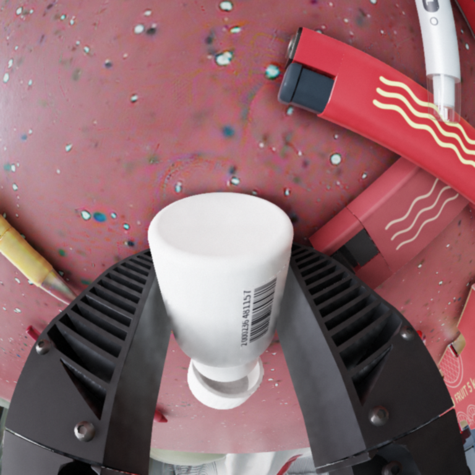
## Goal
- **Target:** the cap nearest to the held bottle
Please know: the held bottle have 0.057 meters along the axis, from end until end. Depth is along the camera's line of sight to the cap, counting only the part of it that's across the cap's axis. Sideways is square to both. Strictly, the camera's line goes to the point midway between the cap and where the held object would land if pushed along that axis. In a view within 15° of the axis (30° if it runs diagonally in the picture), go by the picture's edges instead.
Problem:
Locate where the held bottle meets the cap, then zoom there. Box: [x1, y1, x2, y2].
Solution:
[120, 150, 410, 440]
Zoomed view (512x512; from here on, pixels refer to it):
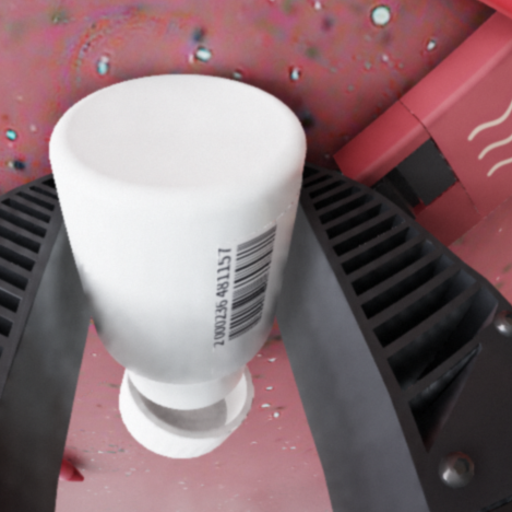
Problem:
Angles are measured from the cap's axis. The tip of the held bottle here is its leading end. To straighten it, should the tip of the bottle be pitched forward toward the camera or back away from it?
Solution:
The tip should be pitched forward toward the camera.
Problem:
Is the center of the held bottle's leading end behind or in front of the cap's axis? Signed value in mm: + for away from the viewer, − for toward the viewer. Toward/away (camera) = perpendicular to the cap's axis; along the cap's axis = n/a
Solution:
0.6
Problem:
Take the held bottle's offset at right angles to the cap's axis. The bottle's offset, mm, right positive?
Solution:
-3.7 mm
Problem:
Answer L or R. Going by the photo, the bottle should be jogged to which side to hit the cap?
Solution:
R
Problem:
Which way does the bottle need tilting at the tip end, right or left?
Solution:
Left
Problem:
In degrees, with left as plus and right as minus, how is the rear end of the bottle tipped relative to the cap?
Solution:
+14°
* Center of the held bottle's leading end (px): (185, 356)
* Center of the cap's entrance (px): (192, 380)
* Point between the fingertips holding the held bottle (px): (180, 214)
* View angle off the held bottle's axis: 31°
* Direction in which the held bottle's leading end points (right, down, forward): [-0.01, 0.84, 0.54]
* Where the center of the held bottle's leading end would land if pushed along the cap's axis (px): (178, 371)
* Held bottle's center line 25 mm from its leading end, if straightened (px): (220, 284)
